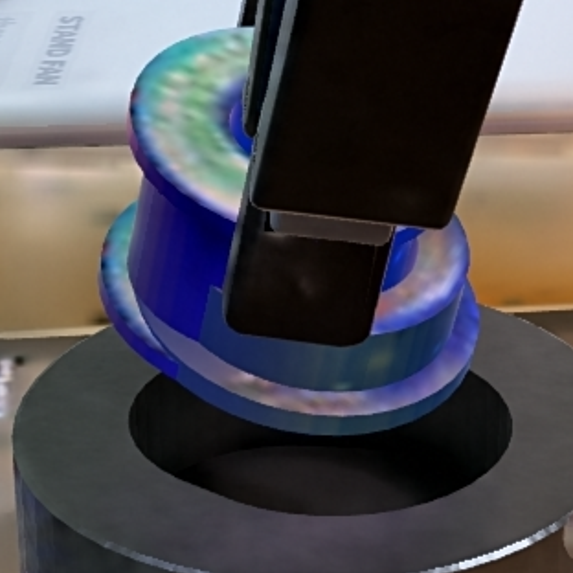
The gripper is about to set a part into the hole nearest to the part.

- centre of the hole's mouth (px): (319,421)
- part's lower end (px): (285,310)
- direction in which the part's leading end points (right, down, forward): [-0.22, 0.72, 0.65]
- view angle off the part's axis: 50 deg
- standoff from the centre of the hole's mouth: 19 mm
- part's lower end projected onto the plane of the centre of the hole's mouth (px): (287,420)
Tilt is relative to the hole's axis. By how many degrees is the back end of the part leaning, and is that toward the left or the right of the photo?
12°, toward the right.
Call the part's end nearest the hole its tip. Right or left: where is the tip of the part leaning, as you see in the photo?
left
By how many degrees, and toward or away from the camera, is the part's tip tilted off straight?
13 degrees, away from the camera.
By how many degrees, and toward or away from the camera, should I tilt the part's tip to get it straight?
13 degrees, toward the camera.
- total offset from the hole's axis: 5 mm
